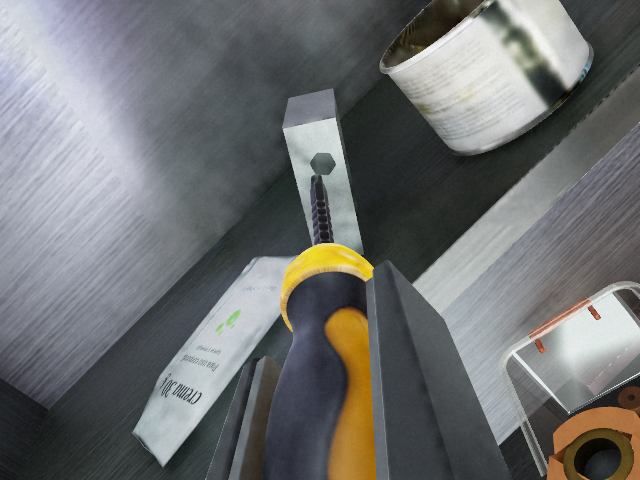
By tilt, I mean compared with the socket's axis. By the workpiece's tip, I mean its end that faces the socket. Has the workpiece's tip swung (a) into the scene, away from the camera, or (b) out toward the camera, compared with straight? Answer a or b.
b

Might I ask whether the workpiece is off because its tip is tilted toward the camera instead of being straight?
Yes

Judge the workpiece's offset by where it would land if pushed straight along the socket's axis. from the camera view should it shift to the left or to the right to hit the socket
to the right

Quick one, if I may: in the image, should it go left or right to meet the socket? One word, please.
right

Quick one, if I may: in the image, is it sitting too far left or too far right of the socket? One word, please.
left

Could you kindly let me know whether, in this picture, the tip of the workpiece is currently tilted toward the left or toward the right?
The tip is tilted toward the left.

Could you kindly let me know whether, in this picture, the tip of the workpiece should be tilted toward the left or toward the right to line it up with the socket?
The tip should be tilted toward the right.

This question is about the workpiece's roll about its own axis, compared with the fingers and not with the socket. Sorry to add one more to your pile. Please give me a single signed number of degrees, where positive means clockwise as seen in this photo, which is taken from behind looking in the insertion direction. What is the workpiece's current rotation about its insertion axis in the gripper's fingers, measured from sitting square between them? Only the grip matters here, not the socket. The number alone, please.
29

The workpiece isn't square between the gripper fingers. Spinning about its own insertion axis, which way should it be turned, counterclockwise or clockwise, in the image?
counterclockwise

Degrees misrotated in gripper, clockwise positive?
+29°

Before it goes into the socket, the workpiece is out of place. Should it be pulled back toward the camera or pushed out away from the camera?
Pulled back

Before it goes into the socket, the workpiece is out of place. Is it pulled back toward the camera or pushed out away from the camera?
Pushed out

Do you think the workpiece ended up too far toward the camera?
No
